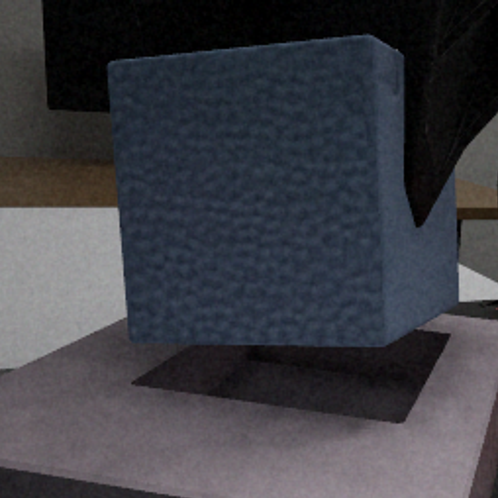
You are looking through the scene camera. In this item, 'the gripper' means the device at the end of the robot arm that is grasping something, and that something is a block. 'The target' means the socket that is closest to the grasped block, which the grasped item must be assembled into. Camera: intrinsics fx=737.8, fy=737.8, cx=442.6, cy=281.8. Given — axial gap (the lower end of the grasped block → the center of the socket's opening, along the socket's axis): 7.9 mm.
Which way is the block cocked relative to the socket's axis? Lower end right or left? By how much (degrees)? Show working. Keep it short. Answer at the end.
Lower end at (313, 322)
50 mm back along its center line: (300, 98)
If it were straight, that would be at (320, 97)
The difference has a component of 20.3 px left
At about 4.71 px/mm, that's 20.3 / 4.71 = 4.3 mm
Its upper end leans asin(4.3 / 50) = 5° that way, so its lower end points right
Answer: Right, 5 degrees
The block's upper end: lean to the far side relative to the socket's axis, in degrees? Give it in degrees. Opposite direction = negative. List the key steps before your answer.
If it were straight, the block would be seen about 72° from end-on
It's seen about 82° from end-on
Its upper end leans 82 - 72 = 10° to the far side, so its lower end points to the near side
Answer: 10
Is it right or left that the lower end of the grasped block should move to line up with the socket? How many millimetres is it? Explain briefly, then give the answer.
Lower end at (313, 322), socket at (312, 355)
Gap along the axis ≈ 7.9 mm
Pushed straight in, it lands at (312, 355)
Its miss has a component of 0.0 px left
Scale that way ≈ 4.41 px/mm
Offset = 0.0 / 4.41 = 0.0 mm
Answer: 0.0 mm
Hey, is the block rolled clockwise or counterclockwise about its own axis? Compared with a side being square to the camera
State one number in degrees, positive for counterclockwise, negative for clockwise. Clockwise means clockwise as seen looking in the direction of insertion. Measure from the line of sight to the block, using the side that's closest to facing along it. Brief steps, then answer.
Across its lower end, its midline runs from (206, 322) to (430, 323)
Square to the camera, that would run from (186, 330) to (433, 315)
So it's rolled about 25° clockwise
Answer: -25
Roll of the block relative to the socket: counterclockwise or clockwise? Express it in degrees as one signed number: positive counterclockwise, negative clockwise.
-5
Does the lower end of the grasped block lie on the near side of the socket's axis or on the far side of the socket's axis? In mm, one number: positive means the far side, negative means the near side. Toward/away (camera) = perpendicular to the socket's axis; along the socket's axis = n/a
0.0
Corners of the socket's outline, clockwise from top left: (128, 384), (249, 308), (452, 333), (403, 424)
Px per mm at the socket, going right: 4.4
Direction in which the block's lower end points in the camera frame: [0.04, 0.99, 0.10]
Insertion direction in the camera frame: [-0.07, 0.97, 0.24]
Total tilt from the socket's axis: 11 degrees
